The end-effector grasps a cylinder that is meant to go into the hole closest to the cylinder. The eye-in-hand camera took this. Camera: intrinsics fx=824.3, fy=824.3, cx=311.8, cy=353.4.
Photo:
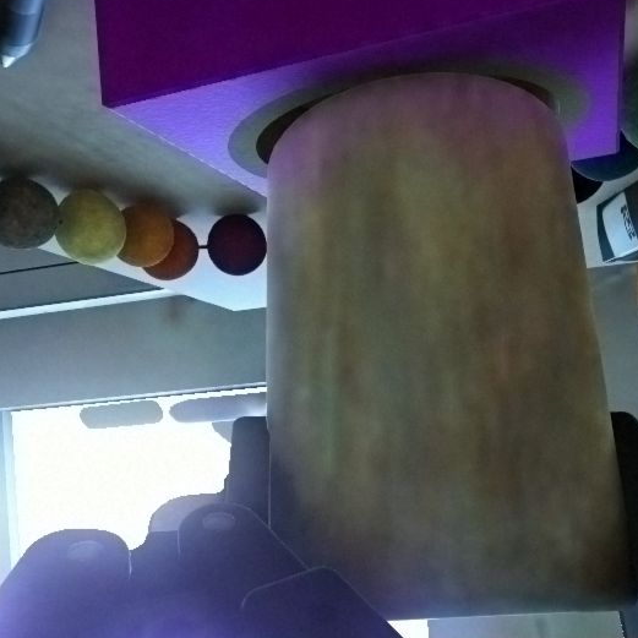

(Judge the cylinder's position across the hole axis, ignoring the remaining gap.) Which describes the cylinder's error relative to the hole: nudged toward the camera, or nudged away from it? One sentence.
It's nudged toward the camera.
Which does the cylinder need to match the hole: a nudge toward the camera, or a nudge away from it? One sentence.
It needs a nudge away from the camera.
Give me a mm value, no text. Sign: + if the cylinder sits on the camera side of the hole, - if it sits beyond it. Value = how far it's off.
7.5
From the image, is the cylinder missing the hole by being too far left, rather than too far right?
No
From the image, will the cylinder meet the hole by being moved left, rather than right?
Yes
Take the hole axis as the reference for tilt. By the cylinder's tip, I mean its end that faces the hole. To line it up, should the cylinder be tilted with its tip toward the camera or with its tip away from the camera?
Tilt it 16° with its tip toward the camera.
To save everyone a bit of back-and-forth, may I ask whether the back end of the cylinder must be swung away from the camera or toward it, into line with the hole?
Away
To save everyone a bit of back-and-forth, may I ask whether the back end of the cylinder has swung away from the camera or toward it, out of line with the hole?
Toward
